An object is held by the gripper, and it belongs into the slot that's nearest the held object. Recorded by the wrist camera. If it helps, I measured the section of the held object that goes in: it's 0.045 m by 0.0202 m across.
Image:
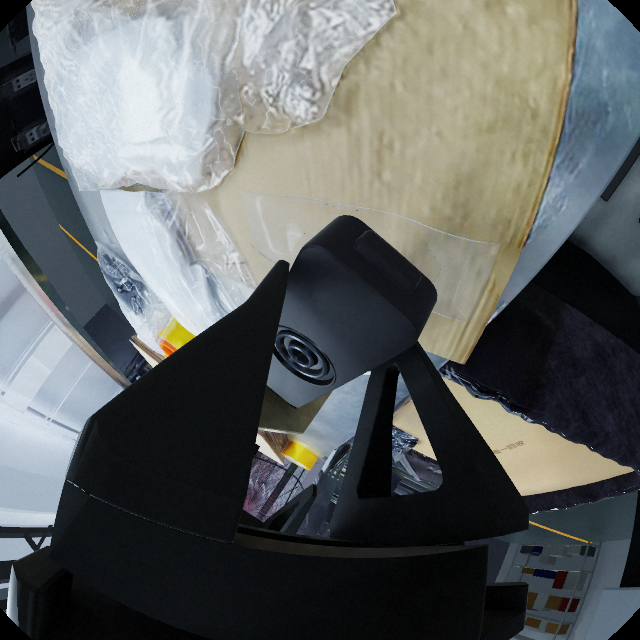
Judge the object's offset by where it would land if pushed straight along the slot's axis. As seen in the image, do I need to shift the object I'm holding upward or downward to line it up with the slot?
upward
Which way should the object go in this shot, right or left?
It should go right.
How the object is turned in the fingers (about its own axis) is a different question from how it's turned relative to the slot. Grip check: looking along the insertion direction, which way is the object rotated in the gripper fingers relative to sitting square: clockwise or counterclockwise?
Clockwise
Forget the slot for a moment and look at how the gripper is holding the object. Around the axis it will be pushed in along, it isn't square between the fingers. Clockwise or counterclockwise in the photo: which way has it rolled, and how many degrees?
clockwise, 21.8 degrees
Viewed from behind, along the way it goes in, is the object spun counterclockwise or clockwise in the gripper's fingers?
clockwise
